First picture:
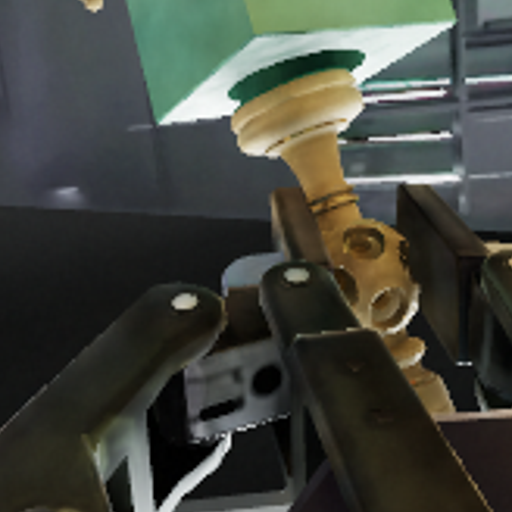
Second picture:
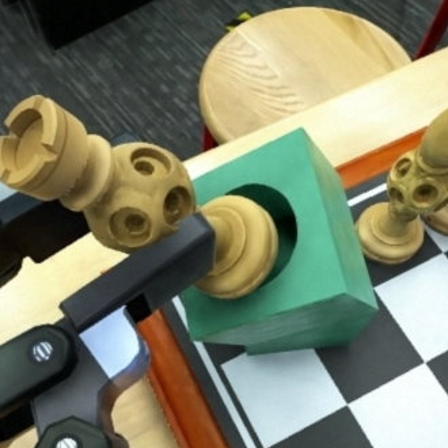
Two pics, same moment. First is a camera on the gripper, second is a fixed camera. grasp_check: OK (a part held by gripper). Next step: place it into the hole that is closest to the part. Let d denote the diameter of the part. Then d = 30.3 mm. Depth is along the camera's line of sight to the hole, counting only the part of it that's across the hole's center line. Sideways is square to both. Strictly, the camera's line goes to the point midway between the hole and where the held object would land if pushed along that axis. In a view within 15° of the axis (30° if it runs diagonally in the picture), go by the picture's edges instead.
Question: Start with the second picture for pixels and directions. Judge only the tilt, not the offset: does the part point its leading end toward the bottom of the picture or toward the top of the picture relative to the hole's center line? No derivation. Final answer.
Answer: Down
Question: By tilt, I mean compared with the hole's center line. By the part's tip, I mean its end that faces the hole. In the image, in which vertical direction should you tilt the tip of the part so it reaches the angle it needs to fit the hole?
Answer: Up
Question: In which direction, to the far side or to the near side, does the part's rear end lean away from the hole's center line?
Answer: Far side
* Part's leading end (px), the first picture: (289, 92)
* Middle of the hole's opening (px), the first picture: (296, 77)
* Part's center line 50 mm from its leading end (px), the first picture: (371, 306)
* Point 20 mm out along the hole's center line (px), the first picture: (320, 157)
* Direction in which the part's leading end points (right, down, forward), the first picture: [-0.32, -0.91, 0.26]
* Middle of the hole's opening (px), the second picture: (245, 236)
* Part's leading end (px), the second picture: (235, 251)
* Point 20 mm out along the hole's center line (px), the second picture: (213, 219)
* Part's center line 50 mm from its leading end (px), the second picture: (121, 189)
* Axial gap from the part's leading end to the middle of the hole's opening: 4 mm
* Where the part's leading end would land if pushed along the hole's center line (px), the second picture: (241, 253)
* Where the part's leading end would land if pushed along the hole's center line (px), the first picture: (284, 75)
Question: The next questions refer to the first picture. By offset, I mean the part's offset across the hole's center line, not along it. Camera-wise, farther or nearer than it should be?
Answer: Nearer
